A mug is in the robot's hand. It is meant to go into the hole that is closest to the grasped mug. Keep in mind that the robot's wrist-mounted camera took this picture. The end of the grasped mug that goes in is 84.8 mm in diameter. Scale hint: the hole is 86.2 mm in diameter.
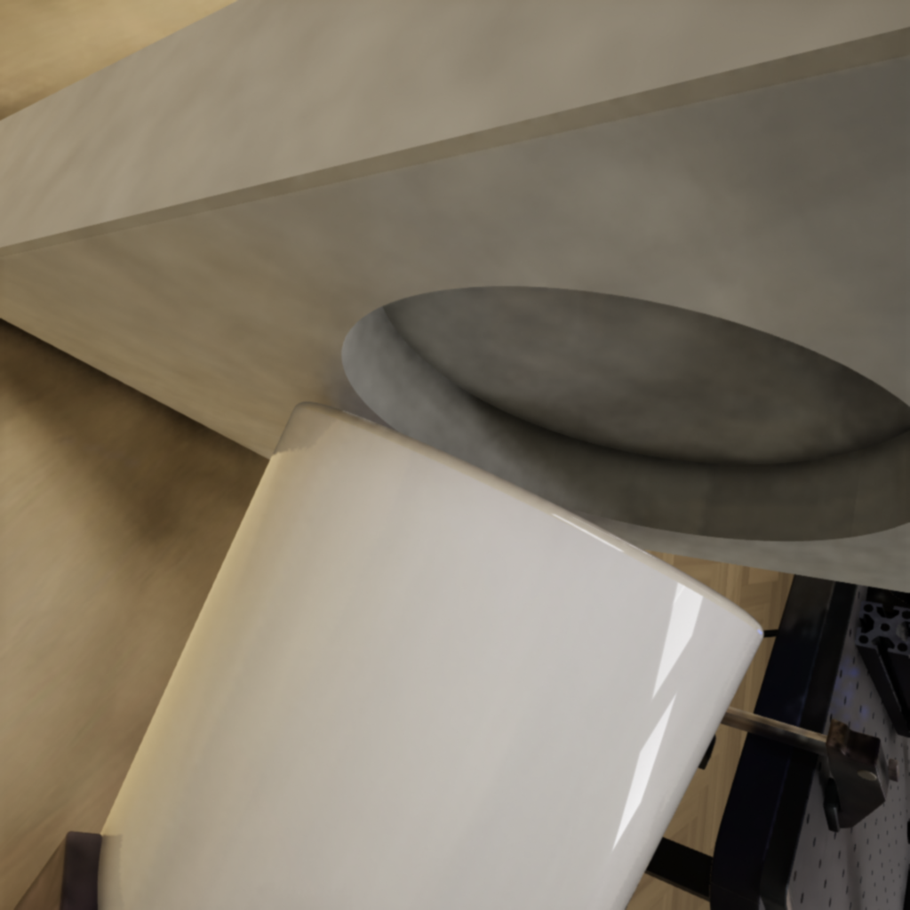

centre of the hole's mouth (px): (609, 448)
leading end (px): (520, 515)
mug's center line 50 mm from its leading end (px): (389, 785)
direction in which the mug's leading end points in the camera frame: [0.45, -0.89, 0.11]
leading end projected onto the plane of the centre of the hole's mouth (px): (535, 461)
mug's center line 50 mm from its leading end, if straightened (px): (435, 820)
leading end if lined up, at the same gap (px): (594, 510)
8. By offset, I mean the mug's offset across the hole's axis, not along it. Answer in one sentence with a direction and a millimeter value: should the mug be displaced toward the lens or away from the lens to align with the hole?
It should be displaced 16 mm toward the lens.
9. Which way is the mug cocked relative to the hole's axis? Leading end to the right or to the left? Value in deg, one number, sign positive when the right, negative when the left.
11
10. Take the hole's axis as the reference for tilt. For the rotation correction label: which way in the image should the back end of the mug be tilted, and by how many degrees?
Right, 11°
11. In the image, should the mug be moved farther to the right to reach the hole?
Yes
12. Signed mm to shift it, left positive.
-11 mm
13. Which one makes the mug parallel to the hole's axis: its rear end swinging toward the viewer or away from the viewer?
toward
